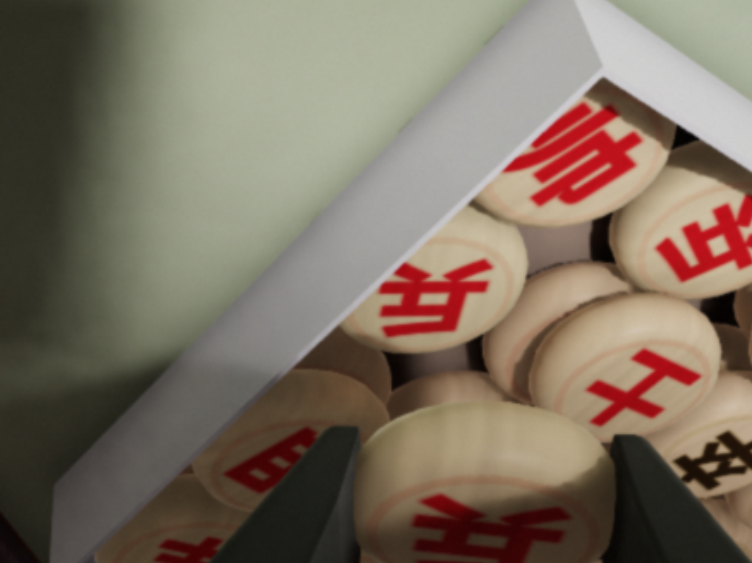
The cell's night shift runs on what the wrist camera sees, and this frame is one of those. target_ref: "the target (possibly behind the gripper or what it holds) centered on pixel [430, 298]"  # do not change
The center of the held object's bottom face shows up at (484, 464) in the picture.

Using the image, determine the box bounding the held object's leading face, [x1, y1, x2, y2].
[356, 390, 611, 527]

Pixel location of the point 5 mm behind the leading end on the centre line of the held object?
(483, 510)

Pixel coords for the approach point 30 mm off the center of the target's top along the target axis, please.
(476, 505)

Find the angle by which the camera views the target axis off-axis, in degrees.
51

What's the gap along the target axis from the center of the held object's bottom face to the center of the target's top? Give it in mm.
33.7 mm

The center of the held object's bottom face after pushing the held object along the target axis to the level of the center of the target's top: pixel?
(427, 221)

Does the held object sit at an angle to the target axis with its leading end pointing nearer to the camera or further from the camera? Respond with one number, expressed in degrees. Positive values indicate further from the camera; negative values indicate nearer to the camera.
2

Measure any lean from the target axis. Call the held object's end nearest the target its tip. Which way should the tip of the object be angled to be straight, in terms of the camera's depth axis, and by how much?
Toward the camera, 2°

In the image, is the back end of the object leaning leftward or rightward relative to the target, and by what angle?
Leftward, 12°

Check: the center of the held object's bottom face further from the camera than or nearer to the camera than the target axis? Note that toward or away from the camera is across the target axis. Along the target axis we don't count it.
nearer
